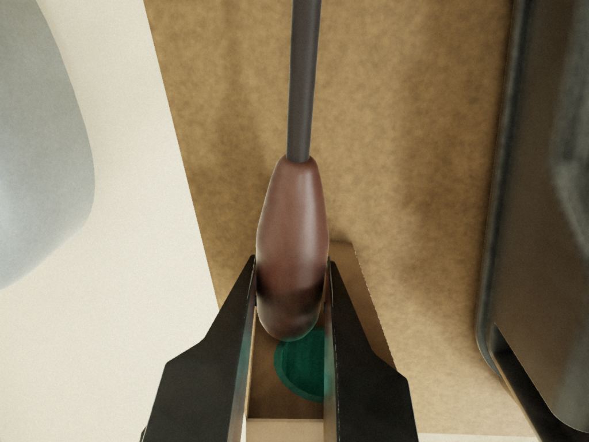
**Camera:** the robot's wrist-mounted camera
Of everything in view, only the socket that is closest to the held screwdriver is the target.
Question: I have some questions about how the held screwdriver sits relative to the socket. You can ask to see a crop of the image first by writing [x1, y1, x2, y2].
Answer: [90, 112, 420, 442]
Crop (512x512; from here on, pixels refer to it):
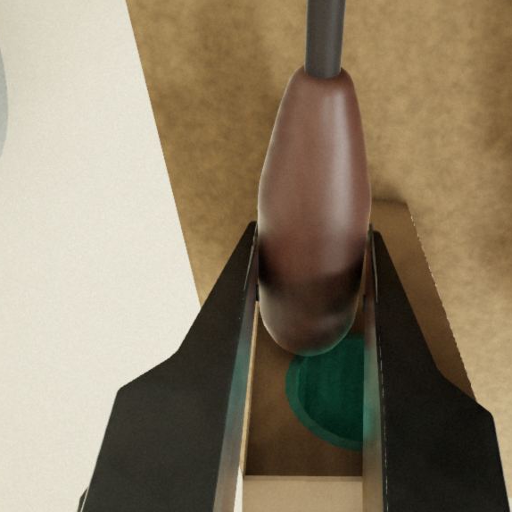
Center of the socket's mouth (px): (360, 385)
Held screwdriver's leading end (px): (306, 330)
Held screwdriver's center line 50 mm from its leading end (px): (322, 83)
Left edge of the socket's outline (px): (295, 377)
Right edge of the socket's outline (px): (426, 393)
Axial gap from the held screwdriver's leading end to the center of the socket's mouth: 0.002 m
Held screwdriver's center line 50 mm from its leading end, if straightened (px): (326, 59)
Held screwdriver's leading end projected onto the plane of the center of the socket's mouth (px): (305, 339)

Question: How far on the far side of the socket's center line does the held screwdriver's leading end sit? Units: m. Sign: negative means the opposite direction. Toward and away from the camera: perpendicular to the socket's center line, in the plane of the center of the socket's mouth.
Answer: 0.009

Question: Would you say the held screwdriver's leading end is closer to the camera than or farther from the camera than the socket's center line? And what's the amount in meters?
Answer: Farther, 0.009 m

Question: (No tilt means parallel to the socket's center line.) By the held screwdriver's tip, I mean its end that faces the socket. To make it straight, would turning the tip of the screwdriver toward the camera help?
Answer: Yes

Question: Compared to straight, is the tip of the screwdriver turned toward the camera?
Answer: No
